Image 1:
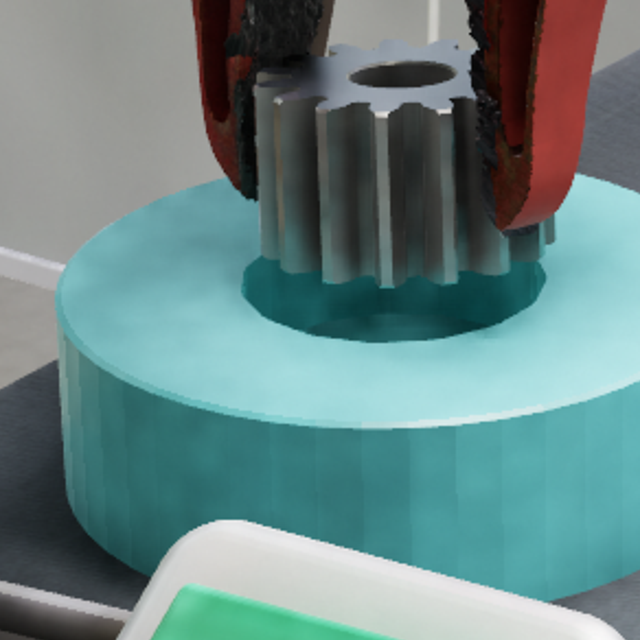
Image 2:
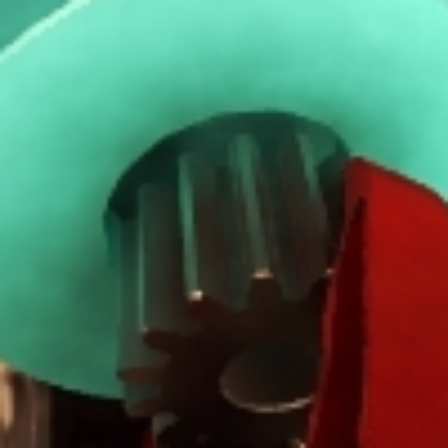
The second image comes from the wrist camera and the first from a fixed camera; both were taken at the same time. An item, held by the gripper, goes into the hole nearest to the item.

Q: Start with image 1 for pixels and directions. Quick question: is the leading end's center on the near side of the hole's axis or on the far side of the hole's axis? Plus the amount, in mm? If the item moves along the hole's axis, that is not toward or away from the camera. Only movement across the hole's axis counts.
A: 2 mm to the near side

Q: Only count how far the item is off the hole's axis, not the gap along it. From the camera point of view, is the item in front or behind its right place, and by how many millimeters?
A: In front, 2 mm

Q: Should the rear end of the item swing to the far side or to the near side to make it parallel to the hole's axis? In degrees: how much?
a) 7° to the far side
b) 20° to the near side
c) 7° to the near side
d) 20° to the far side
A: c

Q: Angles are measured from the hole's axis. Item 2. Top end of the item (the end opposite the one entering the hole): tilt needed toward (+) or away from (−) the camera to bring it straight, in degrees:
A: 7°

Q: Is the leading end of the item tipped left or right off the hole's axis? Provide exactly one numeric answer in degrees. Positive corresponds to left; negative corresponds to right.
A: 0

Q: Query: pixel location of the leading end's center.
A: (407, 244)

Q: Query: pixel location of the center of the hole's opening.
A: (393, 279)

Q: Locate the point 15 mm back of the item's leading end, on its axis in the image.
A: (404, 144)

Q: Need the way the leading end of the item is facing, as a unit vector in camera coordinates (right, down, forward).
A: [0.03, 0.95, 0.31]

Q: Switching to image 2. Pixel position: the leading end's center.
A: (257, 232)

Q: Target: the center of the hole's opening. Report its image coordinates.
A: (237, 216)

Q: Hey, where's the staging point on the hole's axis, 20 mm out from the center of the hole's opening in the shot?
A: (266, 314)

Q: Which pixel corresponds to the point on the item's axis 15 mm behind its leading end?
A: (269, 311)

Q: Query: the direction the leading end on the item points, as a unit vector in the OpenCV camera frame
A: [-0.13, -0.58, 0.81]

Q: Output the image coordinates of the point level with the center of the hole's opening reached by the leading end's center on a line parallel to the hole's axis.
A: (248, 204)

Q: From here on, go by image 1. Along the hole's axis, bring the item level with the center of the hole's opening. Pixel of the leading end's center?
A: (408, 285)

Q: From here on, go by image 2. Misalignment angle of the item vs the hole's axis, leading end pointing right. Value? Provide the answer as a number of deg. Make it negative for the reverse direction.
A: 7

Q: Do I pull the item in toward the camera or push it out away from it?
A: Push it out away from the camera, 2 mm.

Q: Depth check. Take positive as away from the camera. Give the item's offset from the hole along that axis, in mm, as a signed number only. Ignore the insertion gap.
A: -2
